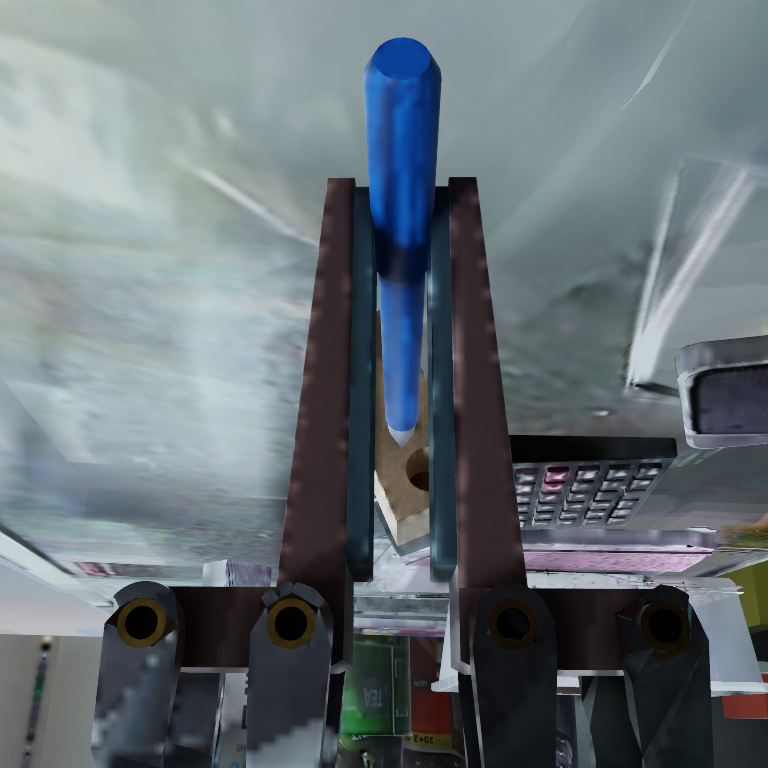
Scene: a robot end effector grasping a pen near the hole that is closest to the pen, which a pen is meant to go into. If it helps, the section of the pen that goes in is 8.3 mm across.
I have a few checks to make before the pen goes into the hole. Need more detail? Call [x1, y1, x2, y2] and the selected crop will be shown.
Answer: [340, 390, 490, 540]
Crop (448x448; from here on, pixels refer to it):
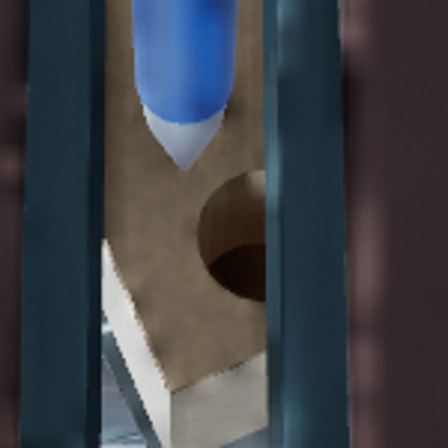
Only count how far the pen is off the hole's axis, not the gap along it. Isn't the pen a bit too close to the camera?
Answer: No
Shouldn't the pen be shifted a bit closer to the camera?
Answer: Yes
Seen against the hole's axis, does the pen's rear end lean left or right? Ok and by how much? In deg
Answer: 0°
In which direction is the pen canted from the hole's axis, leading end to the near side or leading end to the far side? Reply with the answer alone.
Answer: Near side
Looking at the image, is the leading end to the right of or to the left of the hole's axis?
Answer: Left
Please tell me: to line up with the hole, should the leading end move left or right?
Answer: Right
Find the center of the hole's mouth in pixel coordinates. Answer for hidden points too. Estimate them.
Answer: [264, 235]
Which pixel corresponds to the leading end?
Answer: [184, 166]
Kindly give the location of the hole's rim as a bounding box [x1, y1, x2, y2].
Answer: [196, 170, 333, 301]
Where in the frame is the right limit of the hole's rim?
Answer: [333, 239]
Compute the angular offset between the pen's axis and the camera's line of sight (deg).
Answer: 20°
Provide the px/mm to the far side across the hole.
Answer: 10.2
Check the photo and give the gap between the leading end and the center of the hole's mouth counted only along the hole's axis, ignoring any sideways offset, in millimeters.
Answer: 5.9 mm
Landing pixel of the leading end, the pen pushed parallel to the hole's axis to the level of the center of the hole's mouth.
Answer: [184, 185]
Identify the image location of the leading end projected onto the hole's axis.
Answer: [266, 217]
